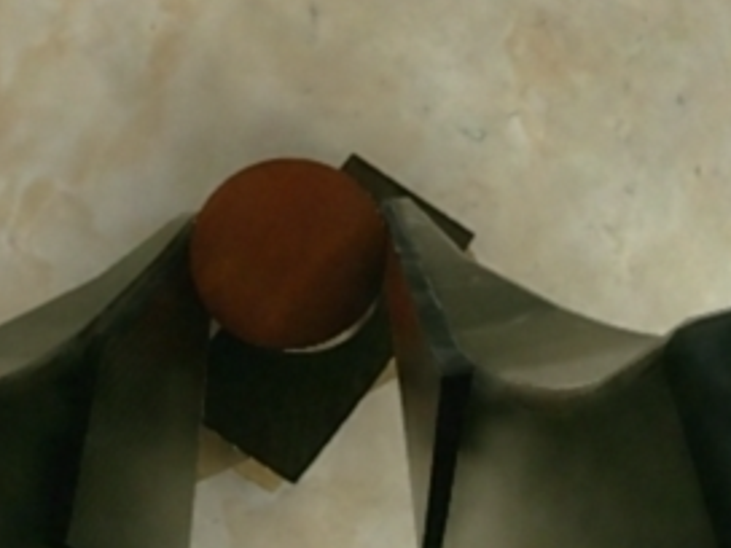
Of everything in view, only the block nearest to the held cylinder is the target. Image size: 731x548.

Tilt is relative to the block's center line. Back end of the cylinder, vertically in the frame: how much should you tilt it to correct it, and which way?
6°, down

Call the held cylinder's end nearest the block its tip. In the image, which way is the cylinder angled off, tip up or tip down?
Tip down

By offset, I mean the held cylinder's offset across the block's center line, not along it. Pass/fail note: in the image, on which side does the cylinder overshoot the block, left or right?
Left

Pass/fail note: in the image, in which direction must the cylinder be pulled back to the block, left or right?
Right

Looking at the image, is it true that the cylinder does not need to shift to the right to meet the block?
No

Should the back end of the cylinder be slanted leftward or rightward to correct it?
It should be slanted rightward.

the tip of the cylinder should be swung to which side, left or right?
left

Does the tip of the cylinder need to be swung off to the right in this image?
No.

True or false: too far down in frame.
False

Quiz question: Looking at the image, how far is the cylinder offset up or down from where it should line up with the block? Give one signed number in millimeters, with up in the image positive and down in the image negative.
+9.2 mm
